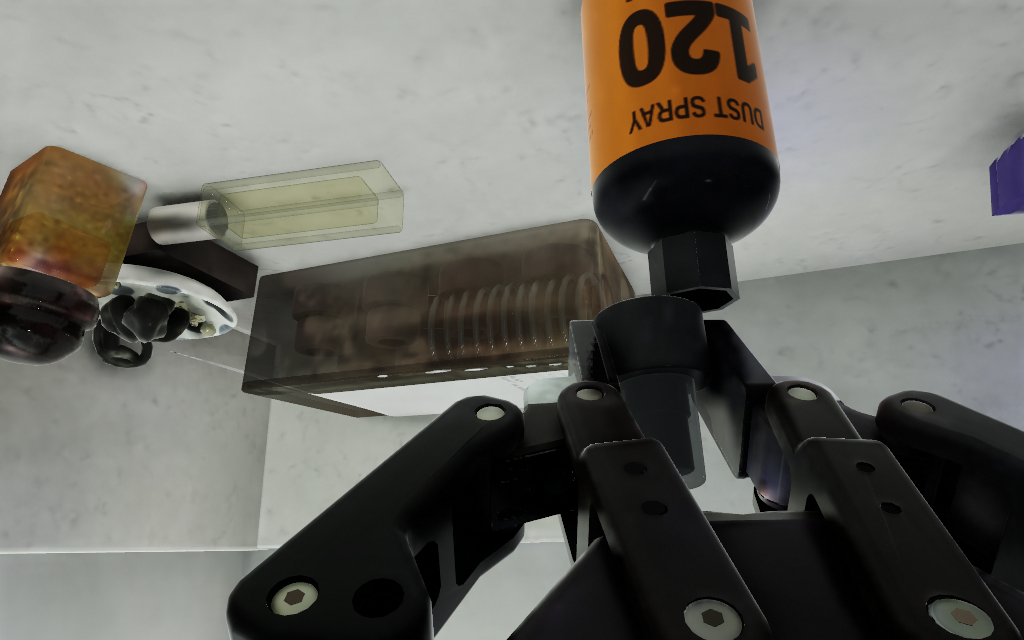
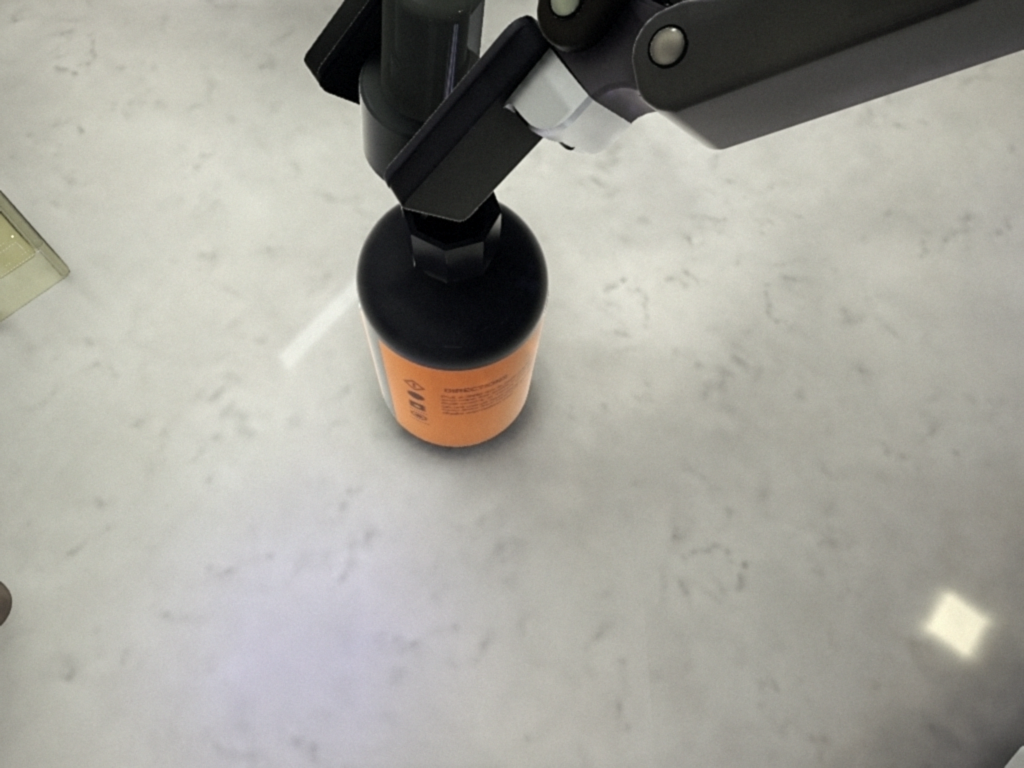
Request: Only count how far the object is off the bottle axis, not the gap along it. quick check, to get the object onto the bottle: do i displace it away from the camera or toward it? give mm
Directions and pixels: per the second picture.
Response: toward the camera, 12 mm

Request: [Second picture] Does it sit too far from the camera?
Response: Yes.

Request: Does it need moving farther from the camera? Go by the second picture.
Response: No.

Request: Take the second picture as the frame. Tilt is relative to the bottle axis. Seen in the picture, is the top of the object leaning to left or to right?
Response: right

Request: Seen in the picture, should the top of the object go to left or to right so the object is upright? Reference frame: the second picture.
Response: left

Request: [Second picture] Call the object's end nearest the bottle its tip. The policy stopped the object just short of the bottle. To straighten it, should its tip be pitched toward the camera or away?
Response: Its tip should be pitched away from the camera.

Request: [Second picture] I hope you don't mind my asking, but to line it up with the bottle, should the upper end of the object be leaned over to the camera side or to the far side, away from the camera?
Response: Camera side

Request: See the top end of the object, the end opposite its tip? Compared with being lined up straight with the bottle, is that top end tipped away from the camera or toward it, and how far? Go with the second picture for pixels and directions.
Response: Away from the camera, 2 degrees.

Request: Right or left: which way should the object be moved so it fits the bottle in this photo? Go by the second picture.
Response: right

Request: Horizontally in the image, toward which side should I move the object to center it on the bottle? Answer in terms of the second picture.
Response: The right.

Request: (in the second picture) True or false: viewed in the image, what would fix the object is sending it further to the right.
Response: True
